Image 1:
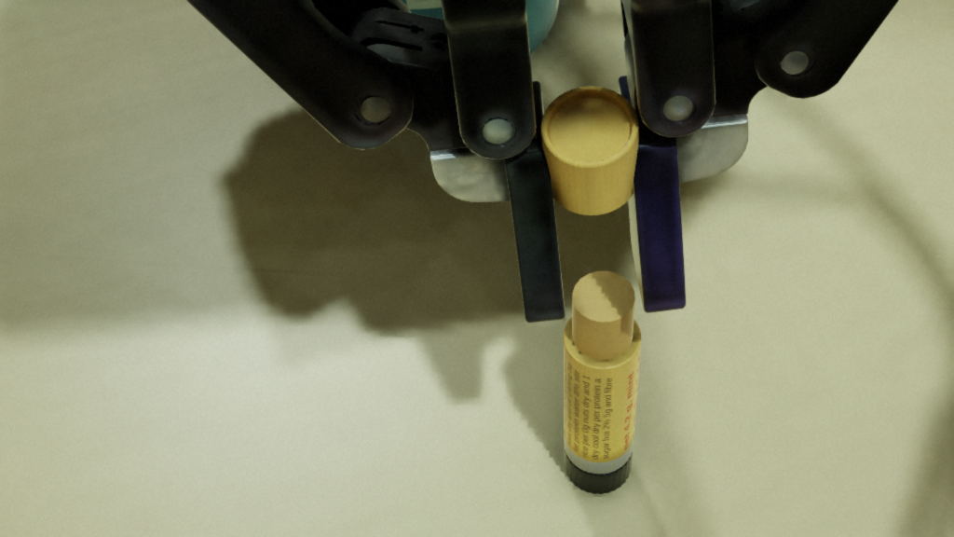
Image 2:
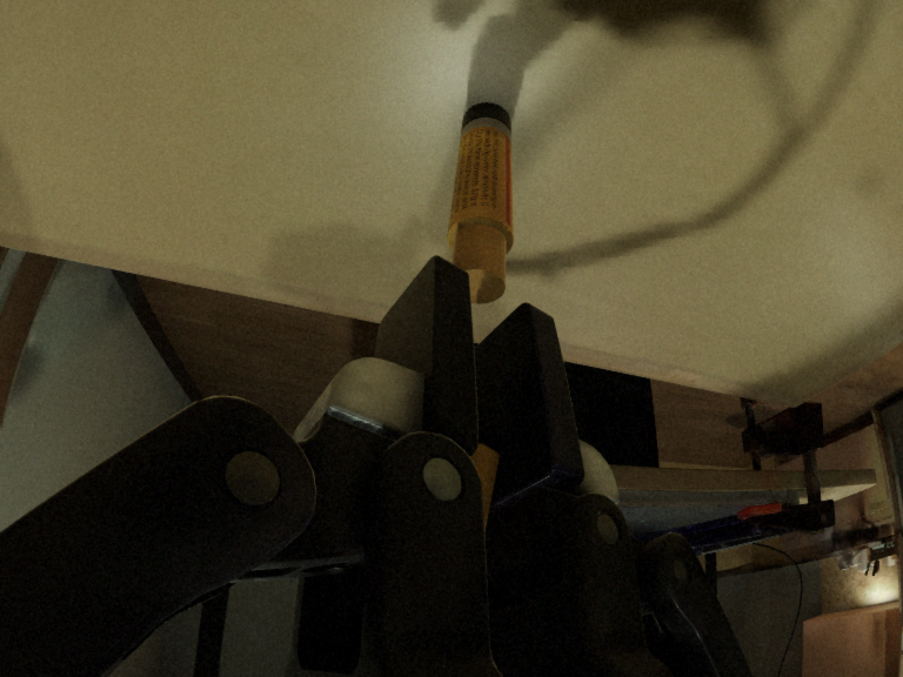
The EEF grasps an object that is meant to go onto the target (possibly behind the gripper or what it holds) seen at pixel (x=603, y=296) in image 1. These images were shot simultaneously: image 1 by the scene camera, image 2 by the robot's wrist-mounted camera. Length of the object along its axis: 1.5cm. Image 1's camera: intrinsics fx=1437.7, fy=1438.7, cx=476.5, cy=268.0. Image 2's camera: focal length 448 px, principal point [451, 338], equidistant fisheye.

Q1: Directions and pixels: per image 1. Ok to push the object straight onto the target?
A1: Not yet. Swing the object's rear end 2.4° right and 7.9° to the far side, pivoting on its leading end. Move the object 2.6 mm right. Then slide it straight on.
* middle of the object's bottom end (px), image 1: [592, 176]
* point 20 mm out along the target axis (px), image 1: [606, 230]
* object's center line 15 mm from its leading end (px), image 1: [589, 126]
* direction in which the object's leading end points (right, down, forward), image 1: [0.10, 0.47, 0.87]
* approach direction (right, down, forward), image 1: [0.05, 0.59, 0.81]
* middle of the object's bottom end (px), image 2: [453, 446]
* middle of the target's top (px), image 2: [477, 287]
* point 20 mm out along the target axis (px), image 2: [471, 374]
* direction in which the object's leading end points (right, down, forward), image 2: [0.20, -0.87, 0.44]
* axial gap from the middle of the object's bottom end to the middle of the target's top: 34.4 mm
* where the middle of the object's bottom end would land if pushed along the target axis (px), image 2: [467, 281]
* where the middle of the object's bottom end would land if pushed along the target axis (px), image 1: [589, 295]
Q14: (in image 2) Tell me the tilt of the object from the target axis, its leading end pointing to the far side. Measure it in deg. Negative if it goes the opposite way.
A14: -4.4
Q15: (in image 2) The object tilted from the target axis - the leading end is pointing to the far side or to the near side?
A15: near side
